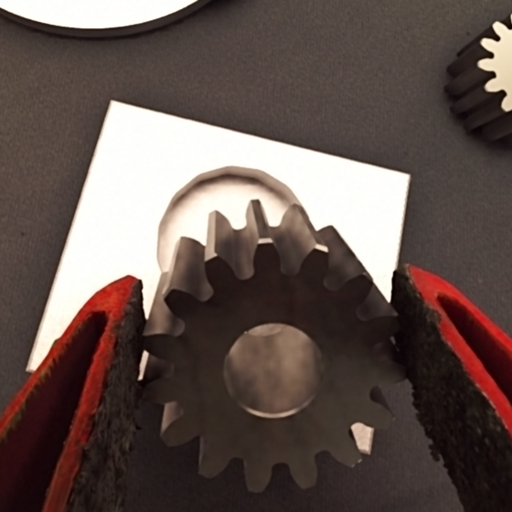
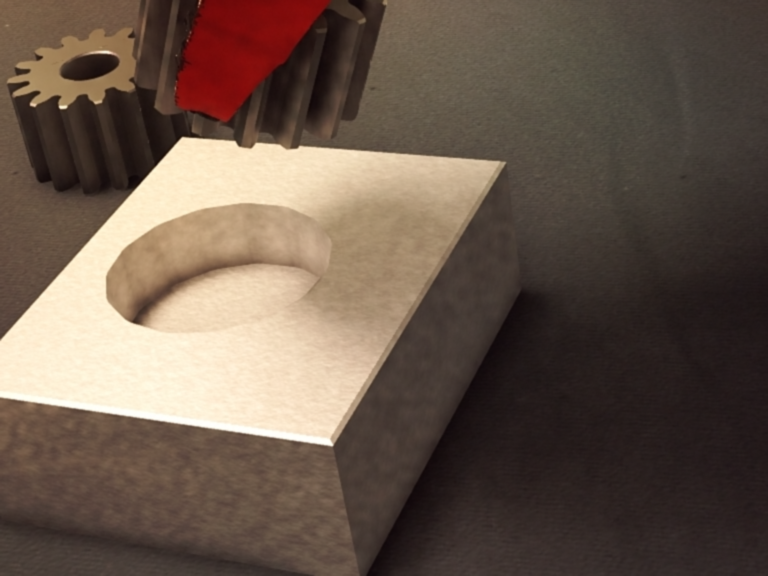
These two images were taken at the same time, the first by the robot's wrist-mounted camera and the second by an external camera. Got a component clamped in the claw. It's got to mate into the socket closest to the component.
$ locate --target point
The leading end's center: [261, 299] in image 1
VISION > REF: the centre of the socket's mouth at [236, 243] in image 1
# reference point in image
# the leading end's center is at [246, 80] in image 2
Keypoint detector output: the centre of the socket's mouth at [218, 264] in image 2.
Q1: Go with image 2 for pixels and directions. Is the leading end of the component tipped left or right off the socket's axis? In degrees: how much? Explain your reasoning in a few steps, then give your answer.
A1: Leading end at [246, 80]
10 mm back along its center line: [256, 35]
If it were straight, that would be at [236, 31]
The difference has a component of 18.6 px right
At about 5.58 px/mm, that's 18.6 / 5.58 = 3.3 mm
Its back end leans asin(3.3 / 10) = 19° that way, so its leading end points left
Answer: left, 19°
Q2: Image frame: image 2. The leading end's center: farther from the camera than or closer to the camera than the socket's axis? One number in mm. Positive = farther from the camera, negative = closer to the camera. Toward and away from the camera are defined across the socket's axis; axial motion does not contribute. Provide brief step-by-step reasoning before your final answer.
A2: Leading end at [246, 80], socket at [218, 264]
Gap along the axis ≈ 39.1 mm
Pushed straight in, it lands at [284, 257]
Its miss has a component of 6.9 px closer to the camera
Scale that way ≈ 2.73 px/mm
Offset = 6.9 / 2.73 = 2.5 mm
Answer: -2.5
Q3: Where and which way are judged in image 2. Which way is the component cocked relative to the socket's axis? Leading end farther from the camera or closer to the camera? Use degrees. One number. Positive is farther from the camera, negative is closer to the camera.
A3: 10
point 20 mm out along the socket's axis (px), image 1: [243, 239]
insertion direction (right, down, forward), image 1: [-0.07, 0.26, 0.96]
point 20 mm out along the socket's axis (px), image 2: [197, 177]
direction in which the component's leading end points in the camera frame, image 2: [-0.22, 0.74, 0.63]
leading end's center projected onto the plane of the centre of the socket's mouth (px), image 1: [242, 292]
